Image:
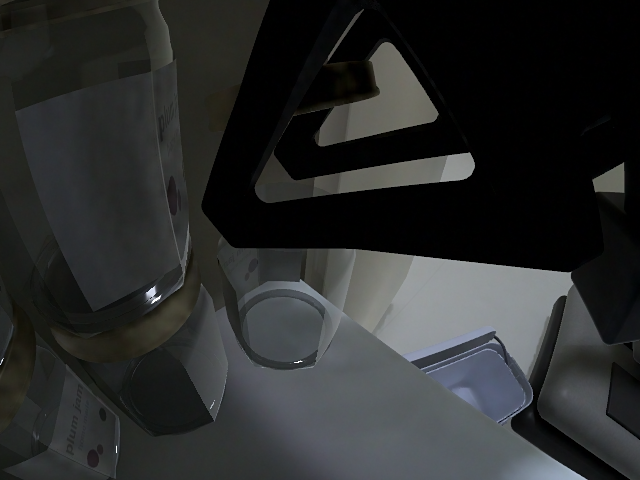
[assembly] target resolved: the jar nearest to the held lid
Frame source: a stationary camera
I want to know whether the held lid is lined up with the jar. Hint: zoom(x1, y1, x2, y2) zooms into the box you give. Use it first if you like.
zoom(130, 50, 440, 360)
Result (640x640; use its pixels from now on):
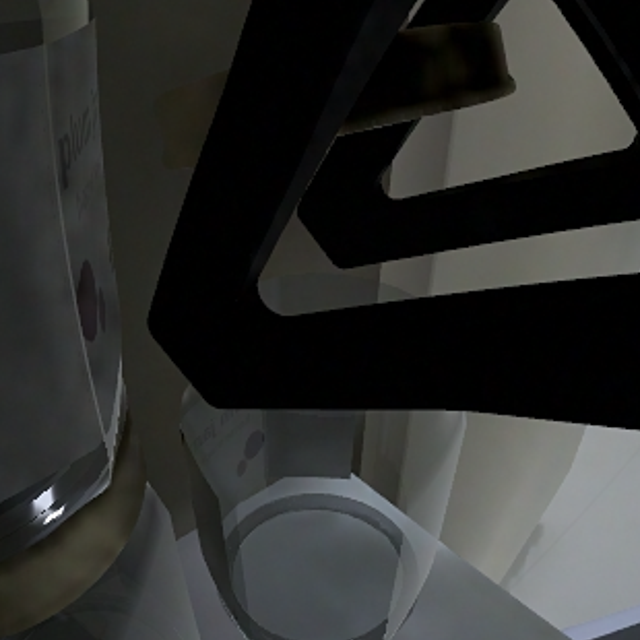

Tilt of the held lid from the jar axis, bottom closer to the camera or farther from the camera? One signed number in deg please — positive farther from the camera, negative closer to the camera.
-10

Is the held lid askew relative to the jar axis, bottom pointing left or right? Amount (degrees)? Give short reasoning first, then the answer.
Bottom at [338, 120]
10 mm back along its center line: [322, 50]
If it were straight, that would be at [344, 49]
The difference has a component of 21.6 px left
At about 7.65 px/mm, that's 21.6 / 7.65 = 2.8 mm
Its upper end leans asin(2.8 / 10) = 16° that way, so its bottom points right
=> Right, 16°
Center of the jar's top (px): [327, 332]
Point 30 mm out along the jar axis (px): [339, 149]
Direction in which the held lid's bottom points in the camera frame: [0.19, 0.86, 0.48]
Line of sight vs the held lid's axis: 86°

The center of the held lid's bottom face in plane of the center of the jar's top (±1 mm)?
No
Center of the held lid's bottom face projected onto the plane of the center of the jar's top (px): [324, 331]
